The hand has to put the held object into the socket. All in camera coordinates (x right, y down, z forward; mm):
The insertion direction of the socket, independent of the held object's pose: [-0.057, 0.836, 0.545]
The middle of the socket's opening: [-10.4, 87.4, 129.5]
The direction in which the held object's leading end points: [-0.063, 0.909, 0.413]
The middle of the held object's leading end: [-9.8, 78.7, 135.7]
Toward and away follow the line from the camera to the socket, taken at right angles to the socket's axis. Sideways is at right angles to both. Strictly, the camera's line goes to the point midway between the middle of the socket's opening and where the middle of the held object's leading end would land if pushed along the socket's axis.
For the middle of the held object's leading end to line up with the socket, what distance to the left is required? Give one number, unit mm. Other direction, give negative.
0.6
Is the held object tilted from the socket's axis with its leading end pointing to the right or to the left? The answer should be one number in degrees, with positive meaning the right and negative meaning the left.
-1
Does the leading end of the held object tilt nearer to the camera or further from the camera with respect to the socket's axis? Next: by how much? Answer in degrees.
9° nearer
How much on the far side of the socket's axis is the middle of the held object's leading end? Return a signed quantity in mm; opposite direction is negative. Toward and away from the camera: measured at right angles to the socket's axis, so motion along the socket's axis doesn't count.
10.0
